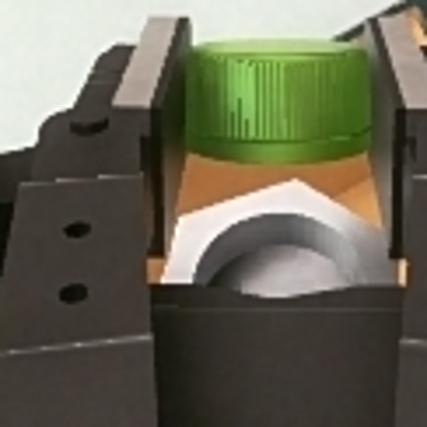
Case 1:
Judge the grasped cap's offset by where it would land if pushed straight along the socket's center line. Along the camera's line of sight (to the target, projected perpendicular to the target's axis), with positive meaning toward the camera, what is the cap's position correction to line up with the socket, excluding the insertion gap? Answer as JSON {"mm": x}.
{"mm": 1.9}
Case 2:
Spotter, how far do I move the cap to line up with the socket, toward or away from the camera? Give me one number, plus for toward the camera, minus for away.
+1.9 mm
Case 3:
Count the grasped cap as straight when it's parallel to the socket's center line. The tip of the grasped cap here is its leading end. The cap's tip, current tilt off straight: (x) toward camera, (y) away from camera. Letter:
x
